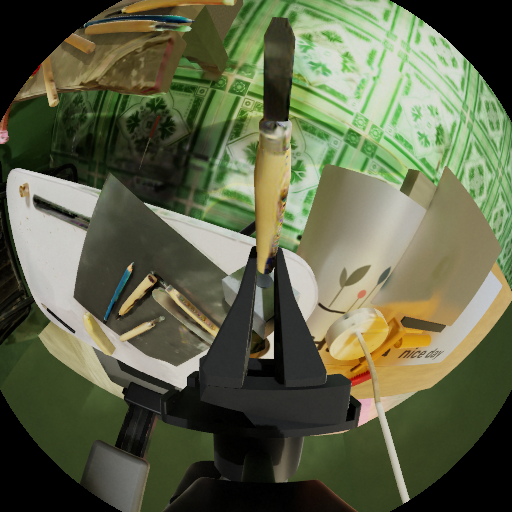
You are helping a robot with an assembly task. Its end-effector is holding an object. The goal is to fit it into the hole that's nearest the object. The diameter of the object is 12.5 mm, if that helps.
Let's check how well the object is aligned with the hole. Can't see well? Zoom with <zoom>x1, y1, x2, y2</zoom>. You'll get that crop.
<zoom>190, 200, 310, 320</zoom>
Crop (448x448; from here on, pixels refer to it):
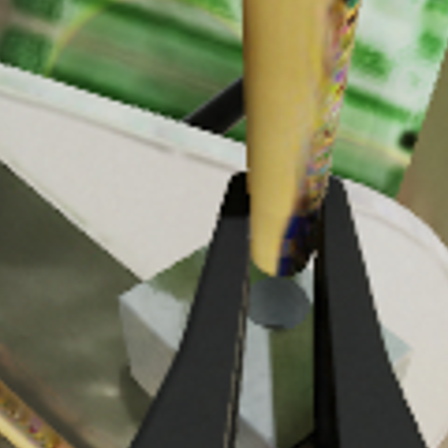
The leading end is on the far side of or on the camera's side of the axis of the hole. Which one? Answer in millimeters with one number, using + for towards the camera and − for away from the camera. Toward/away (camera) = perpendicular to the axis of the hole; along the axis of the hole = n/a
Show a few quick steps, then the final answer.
Leading end at [281, 248], hole at [276, 303]
Gap along the axis ≈ 13.4 mm
Pushed straight in, it lands at [278, 293]
Its miss has a component of 10.0 px away from the camera
Scale that way ≈ 3.67 px/mm
Offset = 10.0 / 3.67 = 2.7 mm
So: -2.7
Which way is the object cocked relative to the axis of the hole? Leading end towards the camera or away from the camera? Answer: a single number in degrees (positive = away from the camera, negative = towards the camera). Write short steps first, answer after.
If it were straight, the object would be seen about 44° from end-on
It's seen about 20° from end-on
Its rear end leans 44 - 20 = 24° towards the camera, so its leading end points away from the camera
So: +24
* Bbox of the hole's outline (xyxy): [242, 277, 310, 330]
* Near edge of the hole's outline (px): [274, 330]
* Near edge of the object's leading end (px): [279, 279]
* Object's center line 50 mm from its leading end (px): [291, 120]
